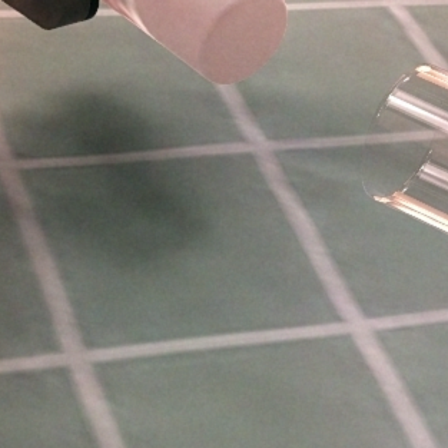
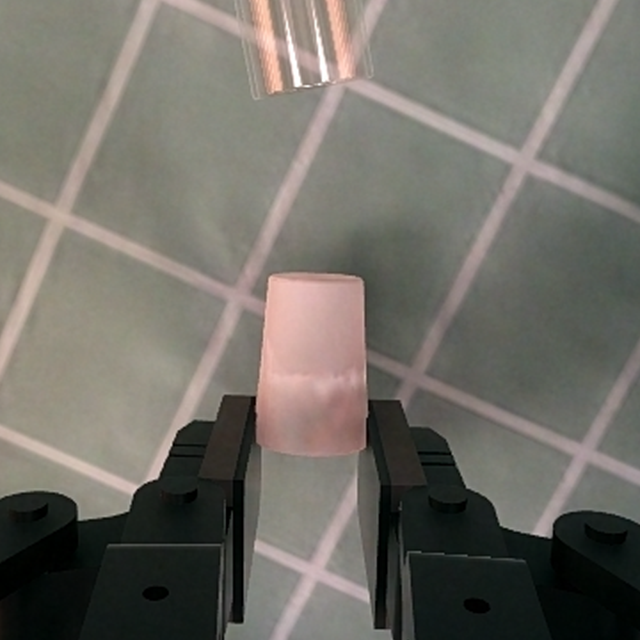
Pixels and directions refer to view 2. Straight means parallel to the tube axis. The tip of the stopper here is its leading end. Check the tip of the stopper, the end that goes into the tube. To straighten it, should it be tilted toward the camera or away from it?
Toward the camera

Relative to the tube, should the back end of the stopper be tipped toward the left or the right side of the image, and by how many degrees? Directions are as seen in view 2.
Toward the right side, 12 degrees

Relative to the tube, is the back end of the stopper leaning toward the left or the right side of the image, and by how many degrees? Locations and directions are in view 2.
Toward the left side, 12 degrees

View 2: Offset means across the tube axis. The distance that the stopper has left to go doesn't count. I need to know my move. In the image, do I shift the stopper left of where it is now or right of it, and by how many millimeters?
Right of it, 5.0 mm
